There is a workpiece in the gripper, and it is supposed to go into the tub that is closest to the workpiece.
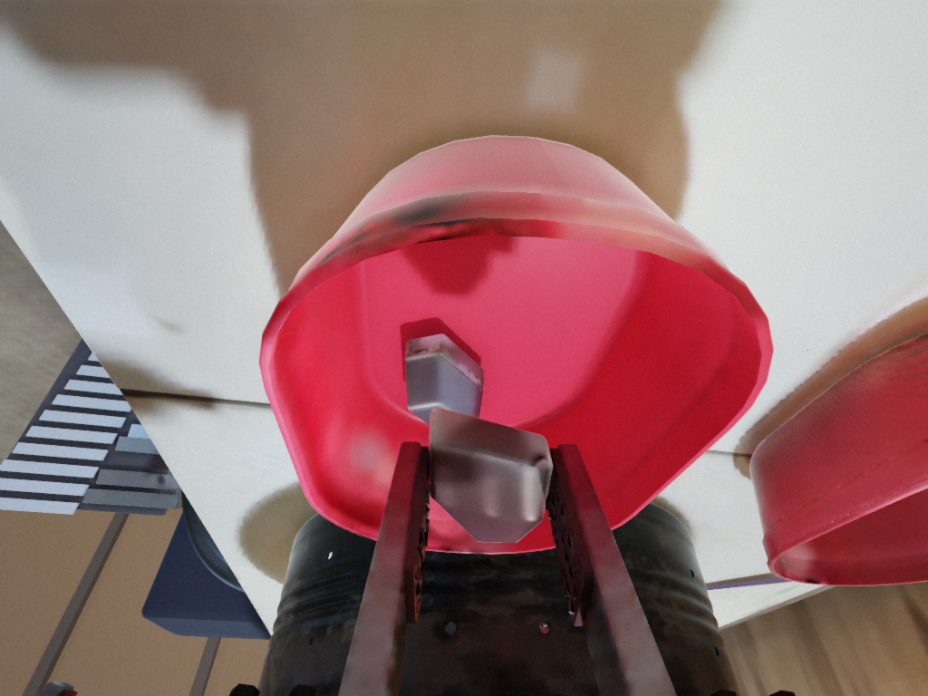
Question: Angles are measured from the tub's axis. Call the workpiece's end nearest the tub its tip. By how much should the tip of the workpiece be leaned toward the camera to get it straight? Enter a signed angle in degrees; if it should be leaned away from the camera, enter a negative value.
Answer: 10.9°
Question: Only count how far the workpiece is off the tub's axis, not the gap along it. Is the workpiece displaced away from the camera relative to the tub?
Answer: No
